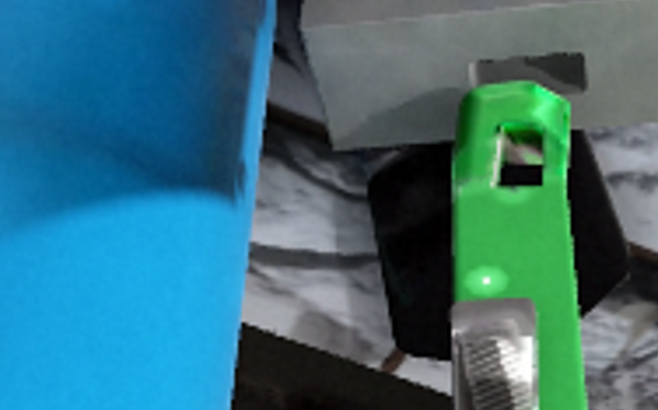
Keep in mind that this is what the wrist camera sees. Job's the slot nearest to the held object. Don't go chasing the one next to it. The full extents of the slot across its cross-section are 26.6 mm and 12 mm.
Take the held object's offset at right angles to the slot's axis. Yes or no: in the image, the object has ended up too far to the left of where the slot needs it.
Yes
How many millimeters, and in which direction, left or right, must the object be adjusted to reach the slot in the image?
3.8 mm, right
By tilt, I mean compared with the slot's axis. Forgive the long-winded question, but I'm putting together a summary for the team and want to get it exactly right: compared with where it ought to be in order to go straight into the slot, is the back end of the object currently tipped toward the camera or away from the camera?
Toward
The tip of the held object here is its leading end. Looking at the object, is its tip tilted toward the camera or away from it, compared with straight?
away
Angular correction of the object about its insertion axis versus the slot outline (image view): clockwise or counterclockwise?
counterclockwise
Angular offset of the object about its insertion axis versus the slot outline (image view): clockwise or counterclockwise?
clockwise
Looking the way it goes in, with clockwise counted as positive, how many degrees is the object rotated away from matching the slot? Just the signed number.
+6.5
